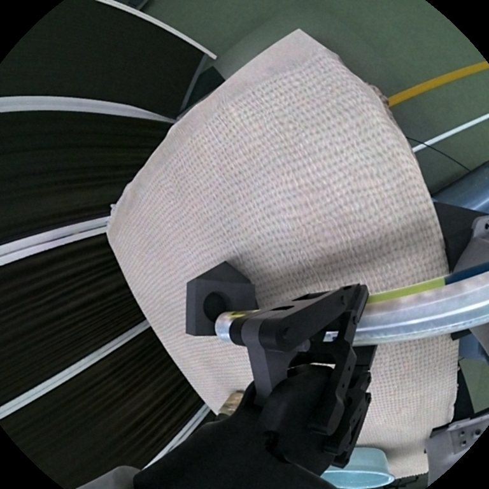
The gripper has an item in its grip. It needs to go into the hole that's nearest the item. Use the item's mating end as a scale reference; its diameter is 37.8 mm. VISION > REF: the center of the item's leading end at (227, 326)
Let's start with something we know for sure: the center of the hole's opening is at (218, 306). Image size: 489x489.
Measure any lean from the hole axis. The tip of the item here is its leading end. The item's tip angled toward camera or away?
toward

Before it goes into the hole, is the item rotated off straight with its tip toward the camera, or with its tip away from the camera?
It's rotated with its tip toward the camera.

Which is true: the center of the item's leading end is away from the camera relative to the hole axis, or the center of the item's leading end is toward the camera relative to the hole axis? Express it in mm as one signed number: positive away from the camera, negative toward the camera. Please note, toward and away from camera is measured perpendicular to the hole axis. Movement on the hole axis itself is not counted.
9.5

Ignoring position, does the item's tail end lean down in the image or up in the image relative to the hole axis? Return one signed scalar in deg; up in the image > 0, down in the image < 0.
0

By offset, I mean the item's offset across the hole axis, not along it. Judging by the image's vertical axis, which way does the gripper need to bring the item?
Up

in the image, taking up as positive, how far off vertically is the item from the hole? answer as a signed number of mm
-25.2 mm

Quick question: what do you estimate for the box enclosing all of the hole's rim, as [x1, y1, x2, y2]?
[203, 291, 232, 323]

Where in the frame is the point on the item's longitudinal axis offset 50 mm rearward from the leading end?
(255, 327)

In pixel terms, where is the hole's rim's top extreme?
(218, 290)

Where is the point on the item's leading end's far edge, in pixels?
(238, 326)

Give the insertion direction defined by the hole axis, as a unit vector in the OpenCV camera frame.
[-0.53, 0.30, 0.79]

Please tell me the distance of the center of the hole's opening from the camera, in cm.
26.5 cm

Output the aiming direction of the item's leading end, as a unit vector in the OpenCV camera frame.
[-0.67, 0.27, 0.69]

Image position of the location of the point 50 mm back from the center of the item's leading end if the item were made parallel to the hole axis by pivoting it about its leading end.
(249, 328)

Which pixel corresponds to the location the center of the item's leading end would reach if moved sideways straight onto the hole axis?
(219, 306)

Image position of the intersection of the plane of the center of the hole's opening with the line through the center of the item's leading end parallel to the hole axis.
(225, 326)
